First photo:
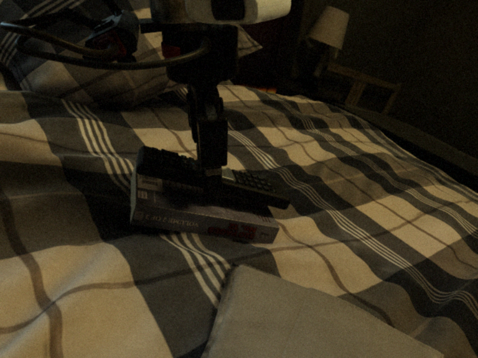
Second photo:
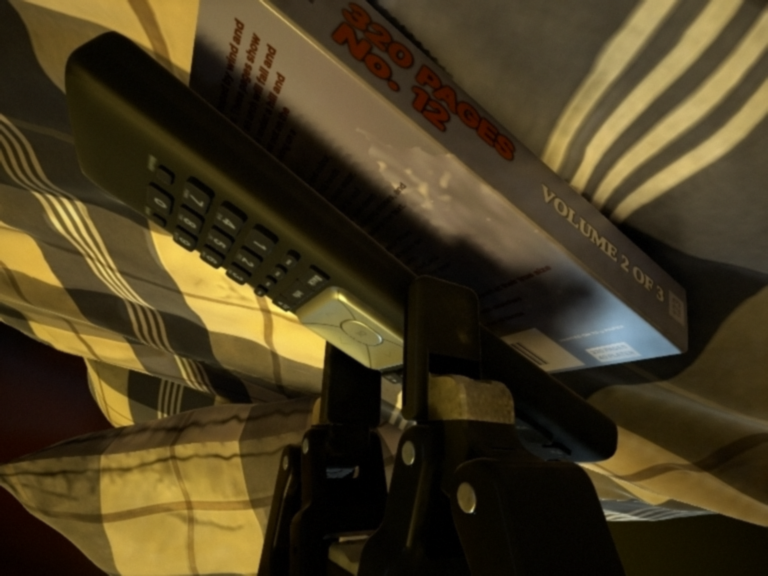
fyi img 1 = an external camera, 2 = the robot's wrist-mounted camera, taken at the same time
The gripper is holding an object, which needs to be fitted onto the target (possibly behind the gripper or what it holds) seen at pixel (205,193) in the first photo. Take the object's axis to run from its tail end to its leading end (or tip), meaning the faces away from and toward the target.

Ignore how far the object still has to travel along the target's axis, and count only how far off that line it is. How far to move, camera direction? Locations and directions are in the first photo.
4.8 mm away from the camera.
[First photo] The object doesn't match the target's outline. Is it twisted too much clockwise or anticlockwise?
clockwise
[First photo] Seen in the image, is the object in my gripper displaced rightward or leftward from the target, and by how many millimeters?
Rightward, 5.7 mm
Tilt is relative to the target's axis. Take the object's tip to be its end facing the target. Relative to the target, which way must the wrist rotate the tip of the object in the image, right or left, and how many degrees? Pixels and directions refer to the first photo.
Right, 2 degrees
